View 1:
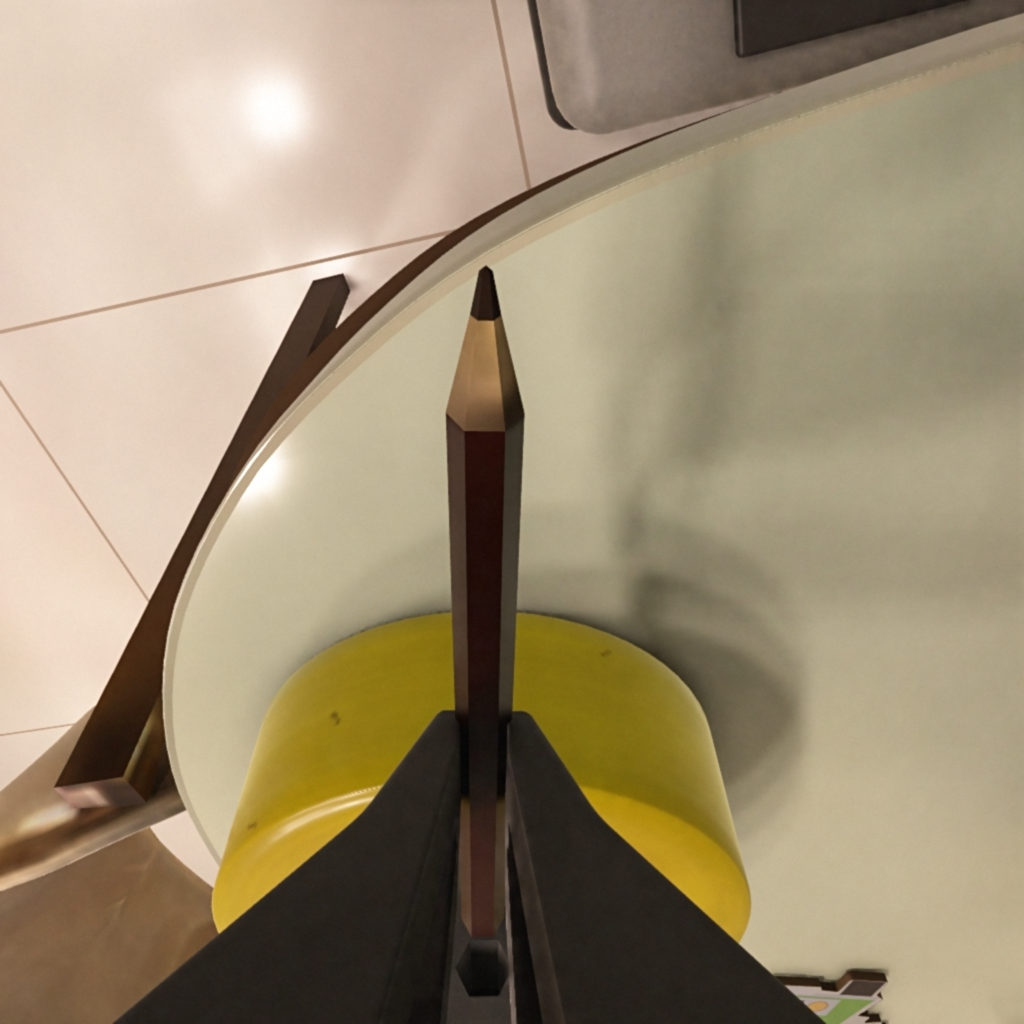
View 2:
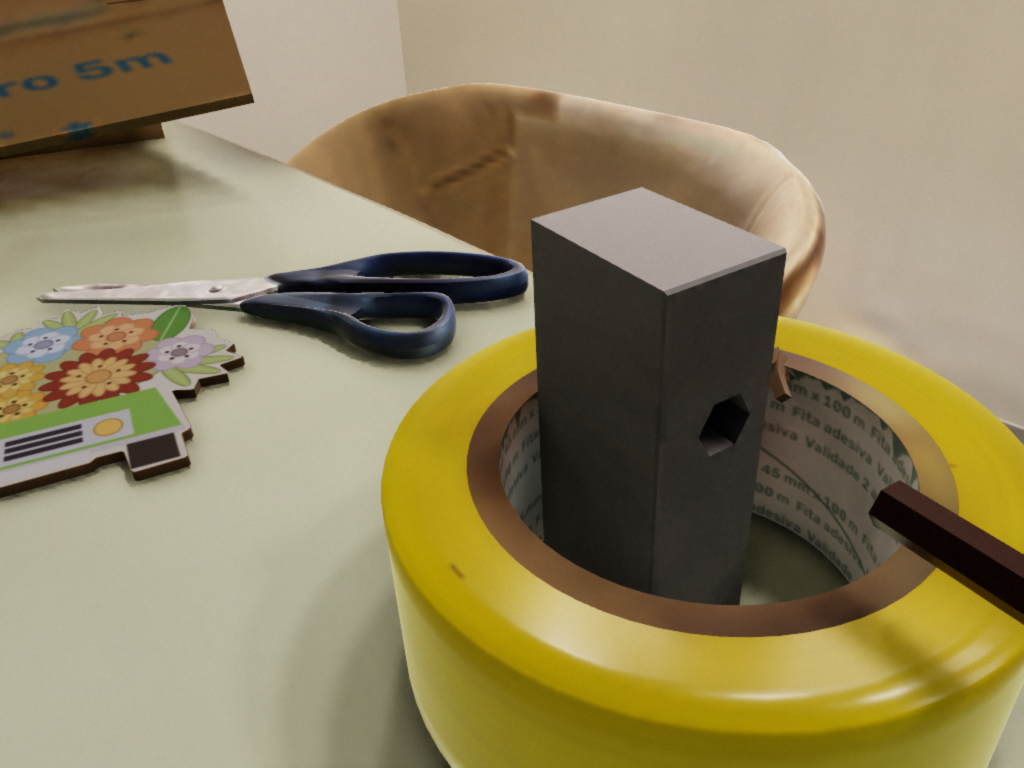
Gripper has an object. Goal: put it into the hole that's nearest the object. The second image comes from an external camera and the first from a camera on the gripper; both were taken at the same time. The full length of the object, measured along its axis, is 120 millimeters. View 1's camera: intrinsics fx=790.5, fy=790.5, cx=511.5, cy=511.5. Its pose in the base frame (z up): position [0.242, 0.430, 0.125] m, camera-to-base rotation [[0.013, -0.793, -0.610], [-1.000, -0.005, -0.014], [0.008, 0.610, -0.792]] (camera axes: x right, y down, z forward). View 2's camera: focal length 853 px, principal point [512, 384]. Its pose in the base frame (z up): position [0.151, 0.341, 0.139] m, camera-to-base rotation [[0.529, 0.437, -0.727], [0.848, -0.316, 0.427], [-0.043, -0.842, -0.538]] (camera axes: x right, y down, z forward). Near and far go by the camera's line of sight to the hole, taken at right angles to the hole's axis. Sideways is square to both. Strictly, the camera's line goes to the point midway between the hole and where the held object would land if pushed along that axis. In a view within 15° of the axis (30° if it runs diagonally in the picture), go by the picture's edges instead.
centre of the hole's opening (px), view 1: [483, 967]
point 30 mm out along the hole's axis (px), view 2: [868, 521]
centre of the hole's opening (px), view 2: [724, 425]
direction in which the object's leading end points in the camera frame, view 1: [-0.03, 0.78, 0.62]
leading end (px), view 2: [885, 502]
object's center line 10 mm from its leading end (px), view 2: [948, 542]
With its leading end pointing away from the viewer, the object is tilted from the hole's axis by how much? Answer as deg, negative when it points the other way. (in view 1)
1.0
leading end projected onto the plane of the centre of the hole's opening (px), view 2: [726, 401]
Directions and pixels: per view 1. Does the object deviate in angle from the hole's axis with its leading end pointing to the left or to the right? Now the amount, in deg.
left, 0.7°
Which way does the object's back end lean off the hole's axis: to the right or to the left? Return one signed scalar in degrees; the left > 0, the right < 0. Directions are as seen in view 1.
-0.7
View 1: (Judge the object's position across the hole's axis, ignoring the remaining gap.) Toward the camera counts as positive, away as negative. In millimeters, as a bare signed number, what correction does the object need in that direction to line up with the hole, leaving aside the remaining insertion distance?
-5.0
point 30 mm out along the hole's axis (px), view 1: [482, 896]
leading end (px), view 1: [482, 918]
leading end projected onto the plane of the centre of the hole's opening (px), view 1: [484, 993]
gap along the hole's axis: 31.9 mm
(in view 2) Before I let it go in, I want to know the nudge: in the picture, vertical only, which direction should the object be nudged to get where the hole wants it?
Down
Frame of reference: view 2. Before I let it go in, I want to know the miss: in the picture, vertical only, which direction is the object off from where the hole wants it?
Up
